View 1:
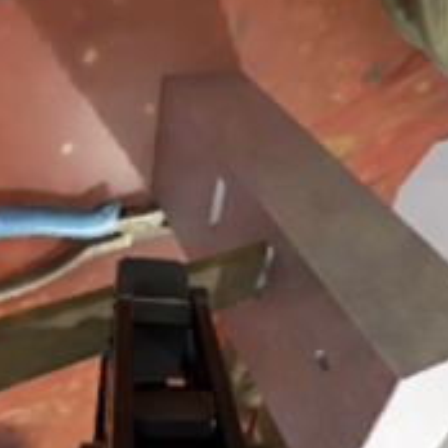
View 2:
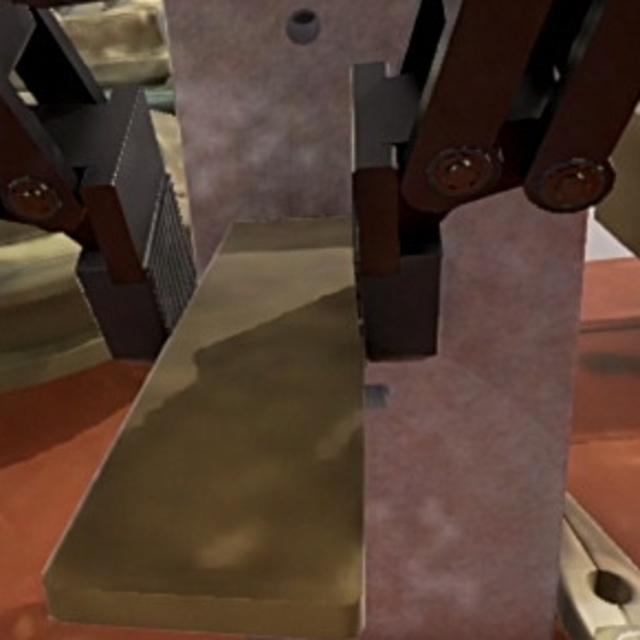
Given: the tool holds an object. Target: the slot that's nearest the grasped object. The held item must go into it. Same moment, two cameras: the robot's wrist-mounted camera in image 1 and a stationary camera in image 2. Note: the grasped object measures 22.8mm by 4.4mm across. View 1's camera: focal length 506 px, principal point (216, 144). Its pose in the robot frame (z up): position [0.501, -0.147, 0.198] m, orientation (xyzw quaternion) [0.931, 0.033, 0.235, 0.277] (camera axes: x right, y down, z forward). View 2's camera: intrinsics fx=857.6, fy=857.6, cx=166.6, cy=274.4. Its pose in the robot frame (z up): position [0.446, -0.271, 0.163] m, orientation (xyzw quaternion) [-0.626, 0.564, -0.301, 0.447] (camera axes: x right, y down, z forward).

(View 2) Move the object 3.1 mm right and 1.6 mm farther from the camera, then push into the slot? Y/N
No. Tilt the object's back end 3.9° right and 6.9° farther from the camera, pivoting on its leading end. Then make that move, and guide it straight in.
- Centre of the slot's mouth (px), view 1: (261, 271)
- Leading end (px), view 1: (257, 270)
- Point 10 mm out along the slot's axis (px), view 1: (234, 278)
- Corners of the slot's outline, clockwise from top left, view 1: (264, 238), (273, 250), (258, 302), (250, 290)
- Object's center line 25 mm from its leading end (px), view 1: (191, 292)
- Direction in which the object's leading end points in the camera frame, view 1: [0.83, -0.12, 0.55]
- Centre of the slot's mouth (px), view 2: (315, 230)
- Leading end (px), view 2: (297, 229)
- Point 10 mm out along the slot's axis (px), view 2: (316, 254)
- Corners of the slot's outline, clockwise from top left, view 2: (245, 220), (385, 211), (386, 241), (248, 249)
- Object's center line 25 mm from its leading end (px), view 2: (284, 277)
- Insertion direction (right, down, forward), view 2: [0.14, -0.43, 0.89]
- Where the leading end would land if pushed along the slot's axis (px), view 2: (297, 222)
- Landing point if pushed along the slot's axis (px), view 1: (266, 268)
